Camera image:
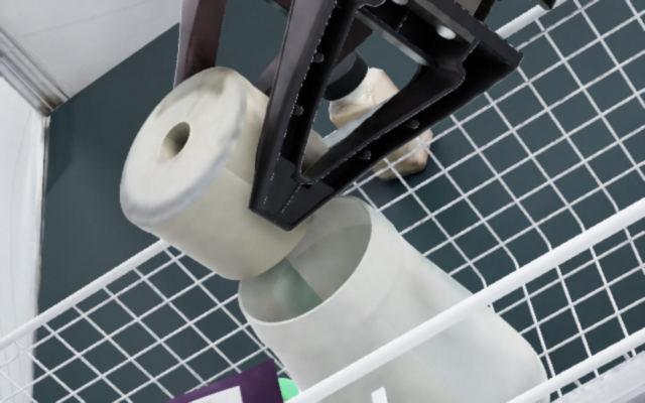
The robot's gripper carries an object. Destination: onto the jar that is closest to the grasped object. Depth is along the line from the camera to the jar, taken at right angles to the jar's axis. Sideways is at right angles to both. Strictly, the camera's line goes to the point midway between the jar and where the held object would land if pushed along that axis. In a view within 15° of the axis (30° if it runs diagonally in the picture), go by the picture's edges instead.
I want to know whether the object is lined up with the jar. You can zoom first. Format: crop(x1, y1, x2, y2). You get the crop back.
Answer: crop(20, 13, 410, 403)
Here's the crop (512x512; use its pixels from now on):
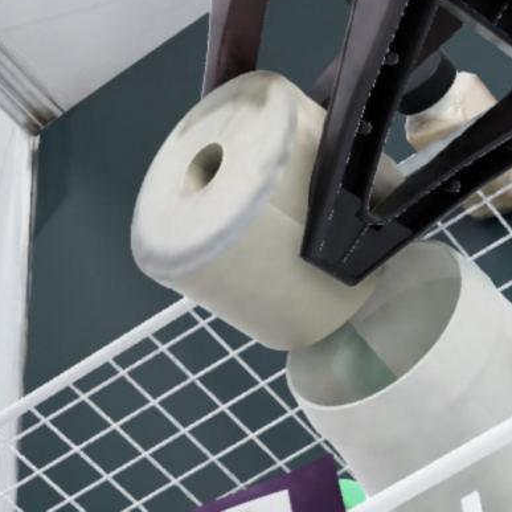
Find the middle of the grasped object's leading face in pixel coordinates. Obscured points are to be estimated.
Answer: (323, 248)
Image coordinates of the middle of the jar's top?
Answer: (373, 321)
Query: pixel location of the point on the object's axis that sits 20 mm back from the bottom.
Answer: (258, 205)
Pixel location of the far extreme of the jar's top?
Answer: (333, 278)
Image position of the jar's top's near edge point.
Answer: (417, 369)
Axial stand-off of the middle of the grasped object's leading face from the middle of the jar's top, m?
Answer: 0.0059 m
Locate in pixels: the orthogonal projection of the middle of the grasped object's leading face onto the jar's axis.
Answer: (357, 304)
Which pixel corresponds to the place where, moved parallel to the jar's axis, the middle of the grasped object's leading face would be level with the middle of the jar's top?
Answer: (338, 265)
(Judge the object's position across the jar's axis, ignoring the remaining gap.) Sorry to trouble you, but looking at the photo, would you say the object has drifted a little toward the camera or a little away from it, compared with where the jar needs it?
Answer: away
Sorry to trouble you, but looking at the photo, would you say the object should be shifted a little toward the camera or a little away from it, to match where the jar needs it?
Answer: toward
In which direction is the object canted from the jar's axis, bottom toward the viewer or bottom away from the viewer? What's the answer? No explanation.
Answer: Away
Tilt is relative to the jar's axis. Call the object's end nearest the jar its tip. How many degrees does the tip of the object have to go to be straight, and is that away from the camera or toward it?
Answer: 2°, toward the camera
